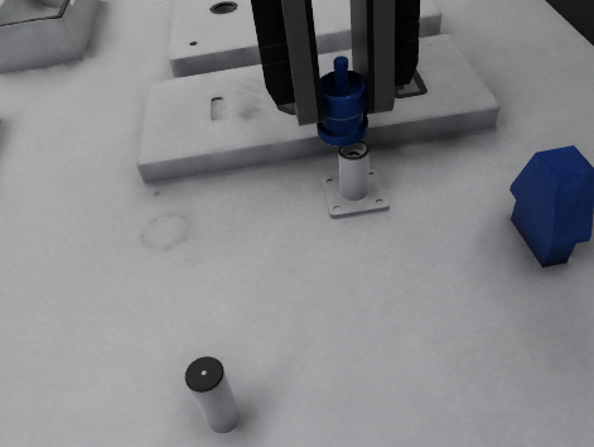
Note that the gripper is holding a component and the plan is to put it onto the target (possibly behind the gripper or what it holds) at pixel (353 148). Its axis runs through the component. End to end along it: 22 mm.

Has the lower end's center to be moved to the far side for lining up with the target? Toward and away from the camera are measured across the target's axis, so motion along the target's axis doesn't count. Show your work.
Lower end at (342, 130), target at (353, 148)
Gap along the axis ≈ 1.0 mm
Pushed straight on, it lands at (342, 133)
Its miss has a component of 15.8 px to the far side
Scale that way ≈ 2.17 px/mm
Offset = 15.8 / 2.17 = 7.3 mm
Final answer: No
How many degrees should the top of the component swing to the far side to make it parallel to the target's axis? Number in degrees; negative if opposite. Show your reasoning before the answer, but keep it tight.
If it were straight, the component would be seen about 55° from end-on
It's seen about 51° from end-on
Its top leans 55 - 51 = 4° to the near side, so its lower end points to the far side
Final answer: 4
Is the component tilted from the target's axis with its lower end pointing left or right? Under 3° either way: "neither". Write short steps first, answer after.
Lower end at (342, 130)
20 mm back along its center line: (341, 67)
If it were straight, that would be at (340, 64)
The difference has a component of 0.9 px right
At about 3.97 px/mm, that's 0.9 / 3.97 = 0.2 mm
Its top leans asin(0.2 / 20) = 1° that way, so its lower end points left
Final answer: neither
